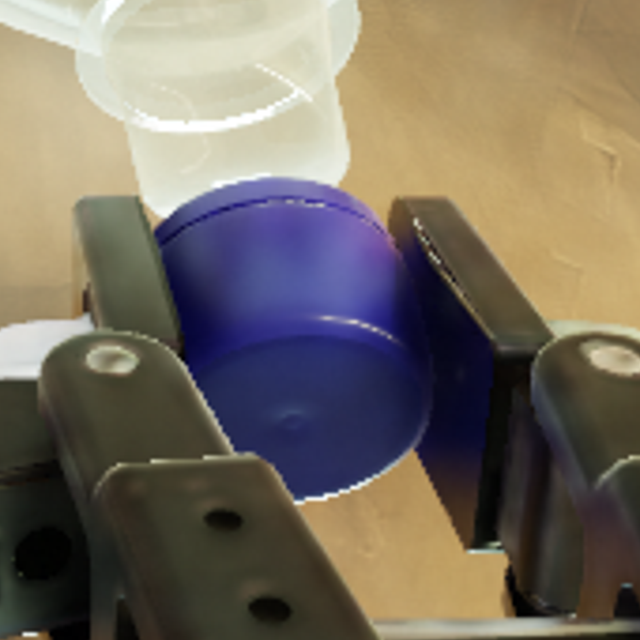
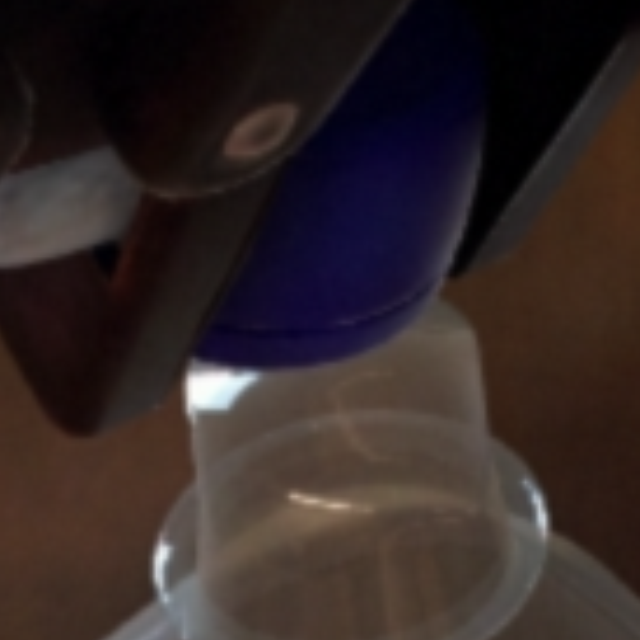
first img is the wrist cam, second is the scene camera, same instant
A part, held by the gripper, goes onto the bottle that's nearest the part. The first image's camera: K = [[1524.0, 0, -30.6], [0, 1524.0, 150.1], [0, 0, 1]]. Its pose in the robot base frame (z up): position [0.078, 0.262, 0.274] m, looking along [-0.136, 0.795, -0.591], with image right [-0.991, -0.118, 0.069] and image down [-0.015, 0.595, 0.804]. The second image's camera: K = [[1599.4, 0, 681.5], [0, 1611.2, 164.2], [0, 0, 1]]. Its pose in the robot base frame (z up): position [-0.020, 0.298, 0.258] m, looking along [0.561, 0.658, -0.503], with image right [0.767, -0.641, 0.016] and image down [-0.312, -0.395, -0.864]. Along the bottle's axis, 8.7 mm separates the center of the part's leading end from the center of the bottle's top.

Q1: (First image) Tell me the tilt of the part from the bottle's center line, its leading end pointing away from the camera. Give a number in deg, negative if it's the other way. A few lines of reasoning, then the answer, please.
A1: If it were straight, the part would be seen about 60° from end-on
It's seen about 45° from end-on
Its back end leans 60 - 45 = 15° towards the camera, so its leading end points away from the camera
Final answer: 15
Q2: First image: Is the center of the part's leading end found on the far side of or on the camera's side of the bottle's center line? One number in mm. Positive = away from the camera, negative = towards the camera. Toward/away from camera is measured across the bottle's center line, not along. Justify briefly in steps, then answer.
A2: The first image: leading end at [261, 269], bottle at [244, 173]
The second image: leading end at [265, 246], bottle at [334, 361]
Let g be the gap along the axis, d the offset away from the first image's camera, and s the offset to the right in the first image
s ≈ -0.4 mm
In the first image it looks 10.7 mm out along the axis: 0.83 g + 0.56 d = 10.7
In the second image it looks -4.3 mm across the axis (right is positive): -0.73 d - 0.68 s = -4.3
Solving: g = 8.7 mm, d = 6.3 mm
Final answer: 6.3
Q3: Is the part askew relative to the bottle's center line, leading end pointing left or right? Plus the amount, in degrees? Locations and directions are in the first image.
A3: 0°
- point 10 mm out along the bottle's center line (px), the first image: [260, 250]
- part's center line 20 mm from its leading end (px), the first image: [290, 409]
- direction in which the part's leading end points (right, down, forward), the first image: [0.00, -0.64, 0.77]
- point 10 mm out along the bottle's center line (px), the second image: [322, 256]
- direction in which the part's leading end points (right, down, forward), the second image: [-0.23, 0.78, 0.58]
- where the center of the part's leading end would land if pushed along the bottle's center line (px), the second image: [277, 336]
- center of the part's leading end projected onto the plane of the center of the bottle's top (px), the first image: [247, 204]
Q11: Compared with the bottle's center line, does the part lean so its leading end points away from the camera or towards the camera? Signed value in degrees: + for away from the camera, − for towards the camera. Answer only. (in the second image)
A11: 10
